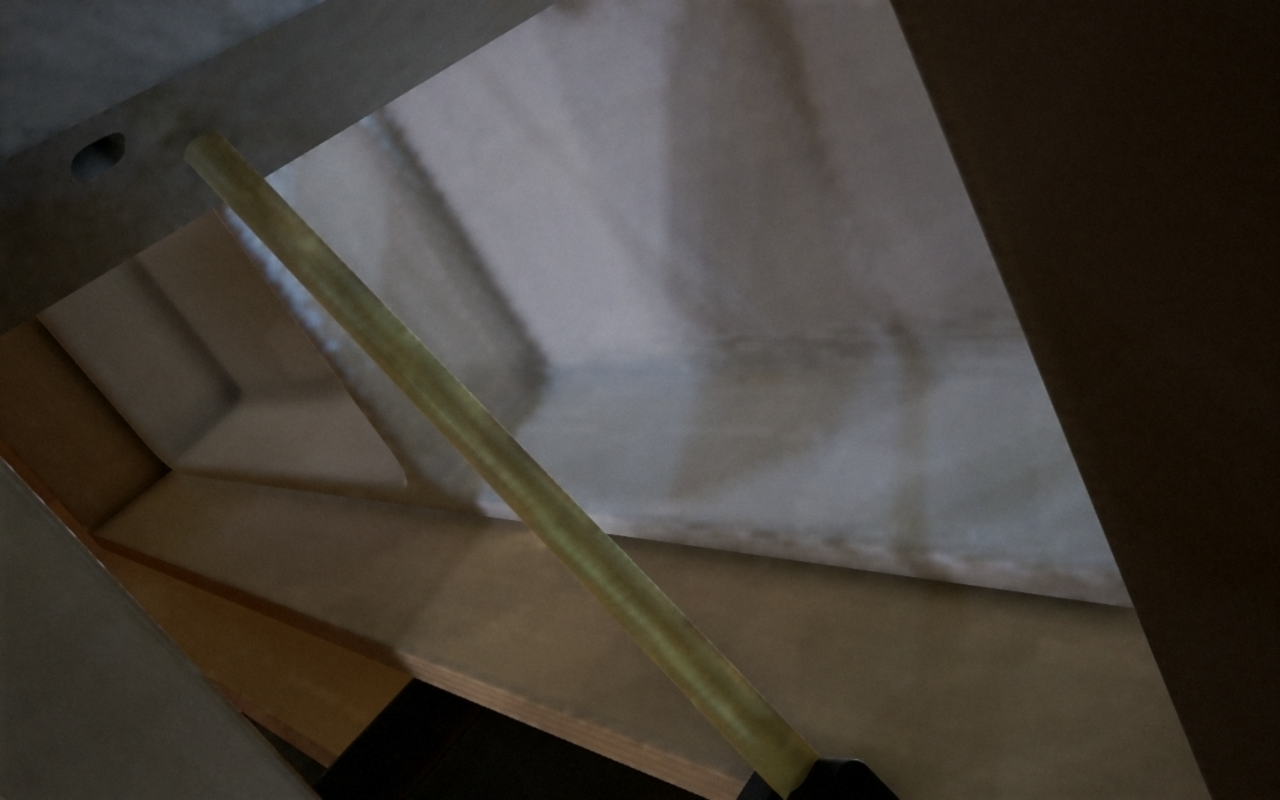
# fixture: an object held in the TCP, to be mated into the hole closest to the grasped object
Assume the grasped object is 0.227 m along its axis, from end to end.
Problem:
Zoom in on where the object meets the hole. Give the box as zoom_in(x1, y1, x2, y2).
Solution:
zoom_in(10, 0, 420, 410)
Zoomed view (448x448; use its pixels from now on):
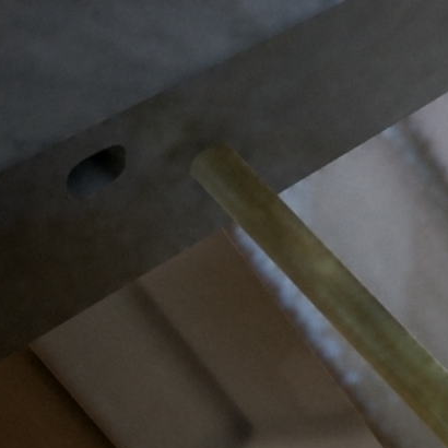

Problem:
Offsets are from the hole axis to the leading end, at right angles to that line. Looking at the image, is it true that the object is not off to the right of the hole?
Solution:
No

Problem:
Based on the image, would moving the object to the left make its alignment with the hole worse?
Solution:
No

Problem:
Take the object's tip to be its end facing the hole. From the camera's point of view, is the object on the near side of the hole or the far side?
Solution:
The far side.

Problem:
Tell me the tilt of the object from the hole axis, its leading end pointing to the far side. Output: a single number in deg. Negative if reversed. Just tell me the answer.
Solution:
-5

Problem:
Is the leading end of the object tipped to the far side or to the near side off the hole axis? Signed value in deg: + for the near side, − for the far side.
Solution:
5

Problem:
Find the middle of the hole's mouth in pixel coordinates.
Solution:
[96, 172]

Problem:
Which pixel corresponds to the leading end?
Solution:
[208, 157]

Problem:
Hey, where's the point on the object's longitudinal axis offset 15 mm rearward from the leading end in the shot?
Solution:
[322, 278]

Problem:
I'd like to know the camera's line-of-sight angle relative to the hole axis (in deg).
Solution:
64

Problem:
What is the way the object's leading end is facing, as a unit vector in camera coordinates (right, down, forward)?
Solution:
[-0.67, -0.73, -0.12]

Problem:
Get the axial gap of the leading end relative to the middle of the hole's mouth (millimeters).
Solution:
1.7

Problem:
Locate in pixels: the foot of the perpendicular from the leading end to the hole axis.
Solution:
[110, 186]

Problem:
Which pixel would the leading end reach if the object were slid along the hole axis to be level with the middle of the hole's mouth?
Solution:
[195, 144]

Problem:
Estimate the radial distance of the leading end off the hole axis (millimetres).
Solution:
11.0
